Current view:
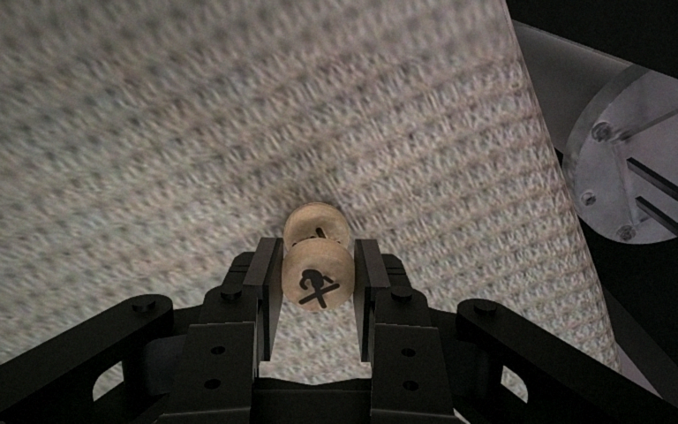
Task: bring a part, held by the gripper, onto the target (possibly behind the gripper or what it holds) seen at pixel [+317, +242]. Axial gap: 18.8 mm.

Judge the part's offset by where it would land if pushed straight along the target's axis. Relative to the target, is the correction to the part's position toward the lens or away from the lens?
Away from the lens
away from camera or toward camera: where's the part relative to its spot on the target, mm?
toward camera, 4 mm
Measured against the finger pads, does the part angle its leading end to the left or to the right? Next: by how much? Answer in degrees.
0.0°
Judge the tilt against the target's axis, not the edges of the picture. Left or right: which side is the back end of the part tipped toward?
Left
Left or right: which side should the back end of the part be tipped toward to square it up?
Right
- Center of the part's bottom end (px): (318, 264)
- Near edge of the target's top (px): (314, 215)
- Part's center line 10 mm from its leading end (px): (318, 284)
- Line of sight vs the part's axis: 39.0°
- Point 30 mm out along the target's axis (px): (323, 294)
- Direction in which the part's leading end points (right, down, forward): [-0.02, -0.54, 0.84]
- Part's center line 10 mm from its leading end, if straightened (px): (320, 283)
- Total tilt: 5.8°
